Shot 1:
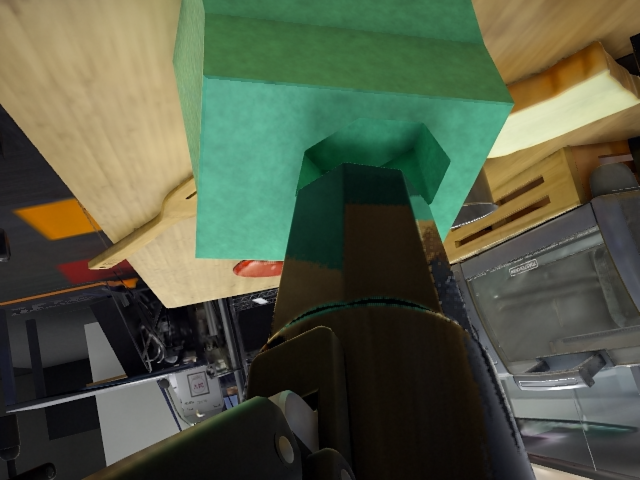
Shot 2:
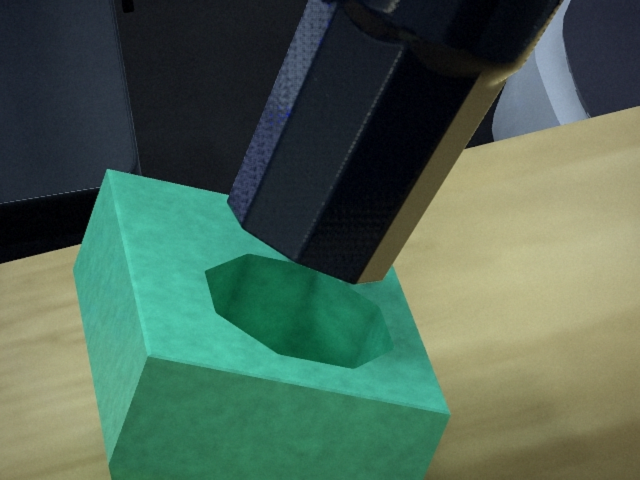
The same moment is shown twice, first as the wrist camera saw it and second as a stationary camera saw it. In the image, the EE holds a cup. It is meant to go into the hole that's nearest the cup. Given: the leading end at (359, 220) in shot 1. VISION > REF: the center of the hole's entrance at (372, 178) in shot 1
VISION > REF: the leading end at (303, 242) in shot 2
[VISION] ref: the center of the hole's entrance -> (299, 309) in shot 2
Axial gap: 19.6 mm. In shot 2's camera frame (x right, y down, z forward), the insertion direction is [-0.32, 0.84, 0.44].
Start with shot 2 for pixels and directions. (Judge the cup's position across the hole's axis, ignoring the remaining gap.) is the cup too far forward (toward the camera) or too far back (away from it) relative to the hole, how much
too far back, 5.7 mm
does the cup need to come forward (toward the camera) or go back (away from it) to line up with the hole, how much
forward, 5.7 mm
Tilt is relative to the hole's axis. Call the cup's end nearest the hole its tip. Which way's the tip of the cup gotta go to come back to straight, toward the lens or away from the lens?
Away
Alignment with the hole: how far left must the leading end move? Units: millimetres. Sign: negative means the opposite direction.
-6.3
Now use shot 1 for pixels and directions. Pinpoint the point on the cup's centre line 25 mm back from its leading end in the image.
(361, 262)
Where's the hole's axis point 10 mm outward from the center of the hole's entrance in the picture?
(376, 196)
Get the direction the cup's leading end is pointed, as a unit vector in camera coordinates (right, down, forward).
[0.01, -0.63, 0.78]
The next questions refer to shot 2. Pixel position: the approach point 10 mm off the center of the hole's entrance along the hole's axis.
(309, 283)
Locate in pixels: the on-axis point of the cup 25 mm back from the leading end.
(339, 173)
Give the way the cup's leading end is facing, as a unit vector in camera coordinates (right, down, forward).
[-0.44, 0.86, 0.25]
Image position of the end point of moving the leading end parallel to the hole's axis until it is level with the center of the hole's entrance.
(283, 294)
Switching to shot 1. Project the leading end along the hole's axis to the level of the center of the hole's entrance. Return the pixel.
(352, 184)
